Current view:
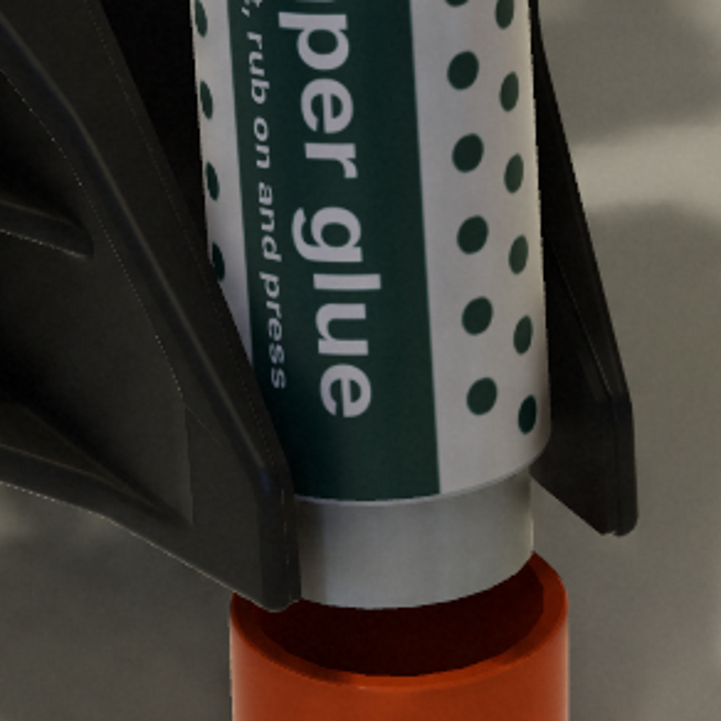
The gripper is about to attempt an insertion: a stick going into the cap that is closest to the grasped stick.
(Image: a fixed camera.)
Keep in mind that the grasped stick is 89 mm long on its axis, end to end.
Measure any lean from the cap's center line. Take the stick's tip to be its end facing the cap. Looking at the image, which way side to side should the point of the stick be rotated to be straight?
Left
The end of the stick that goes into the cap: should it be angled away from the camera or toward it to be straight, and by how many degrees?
Away from the camera, 7°
